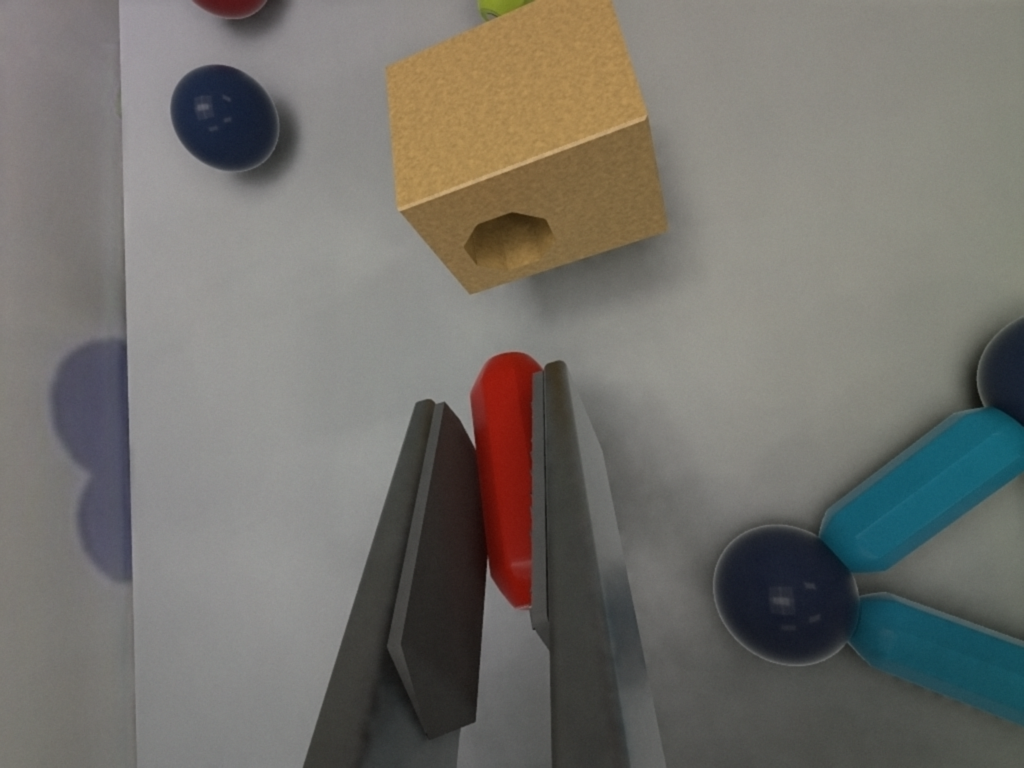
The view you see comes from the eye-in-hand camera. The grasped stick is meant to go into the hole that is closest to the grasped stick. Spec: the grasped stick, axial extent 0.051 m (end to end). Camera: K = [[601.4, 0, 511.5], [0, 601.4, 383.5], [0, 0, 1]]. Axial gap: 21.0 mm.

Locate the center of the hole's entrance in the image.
(509, 243)
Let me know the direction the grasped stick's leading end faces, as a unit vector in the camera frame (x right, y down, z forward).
[-0.13, -0.88, 0.45]
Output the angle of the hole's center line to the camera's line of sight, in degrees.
53°
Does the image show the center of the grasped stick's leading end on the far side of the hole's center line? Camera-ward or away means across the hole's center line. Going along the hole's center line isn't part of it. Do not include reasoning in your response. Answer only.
Yes
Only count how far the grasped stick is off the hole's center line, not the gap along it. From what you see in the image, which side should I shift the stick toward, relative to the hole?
The right
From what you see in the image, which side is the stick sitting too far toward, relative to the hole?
The left
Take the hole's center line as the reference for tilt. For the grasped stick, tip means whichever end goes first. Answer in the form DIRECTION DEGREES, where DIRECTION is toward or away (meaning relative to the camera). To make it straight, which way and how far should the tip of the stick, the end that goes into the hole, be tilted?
toward 3
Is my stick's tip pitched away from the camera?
Yes.
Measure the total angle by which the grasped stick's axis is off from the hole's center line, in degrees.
3°
